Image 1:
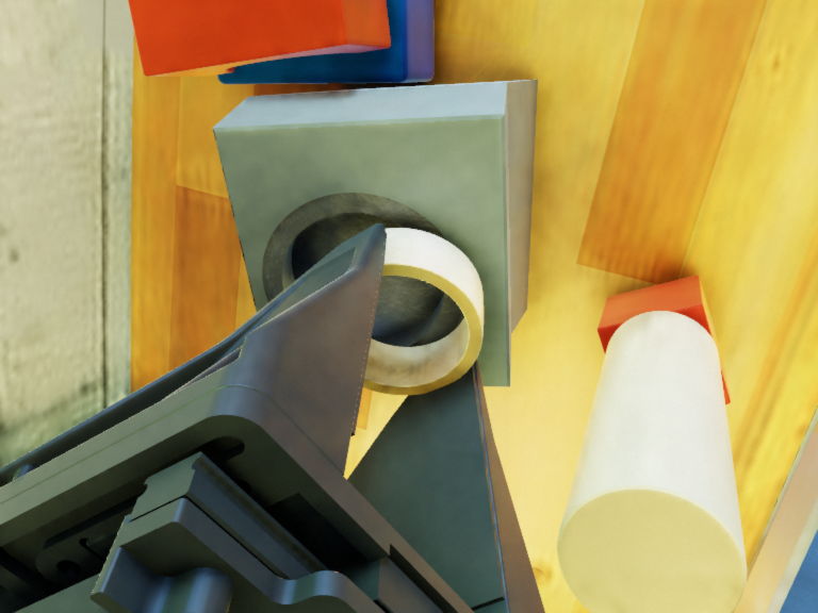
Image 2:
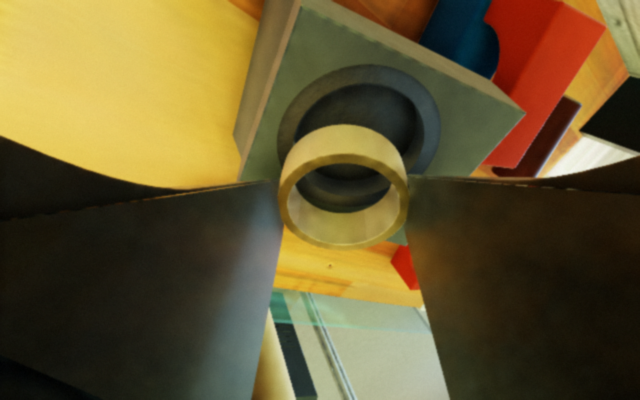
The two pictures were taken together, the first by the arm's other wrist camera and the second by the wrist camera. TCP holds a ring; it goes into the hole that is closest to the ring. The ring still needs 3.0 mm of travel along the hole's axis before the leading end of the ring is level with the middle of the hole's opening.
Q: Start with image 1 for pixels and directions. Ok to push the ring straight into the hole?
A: No. Swing the ring's tail end 4 degrees to the left and 4 degrees nearer to the camera, pivoting on its leading end. Shift the ring 10 mm to the left and 3 mm further from the camera. Then push it straight in.
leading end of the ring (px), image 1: (402, 296)
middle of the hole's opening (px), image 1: (362, 288)
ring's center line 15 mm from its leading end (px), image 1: (397, 334)
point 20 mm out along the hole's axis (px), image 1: (345, 332)
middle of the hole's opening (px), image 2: (358, 147)
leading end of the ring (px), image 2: (342, 177)
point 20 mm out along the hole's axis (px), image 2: (369, 187)
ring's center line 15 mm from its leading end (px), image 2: (343, 208)
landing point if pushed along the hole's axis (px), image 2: (341, 172)
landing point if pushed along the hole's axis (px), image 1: (404, 289)
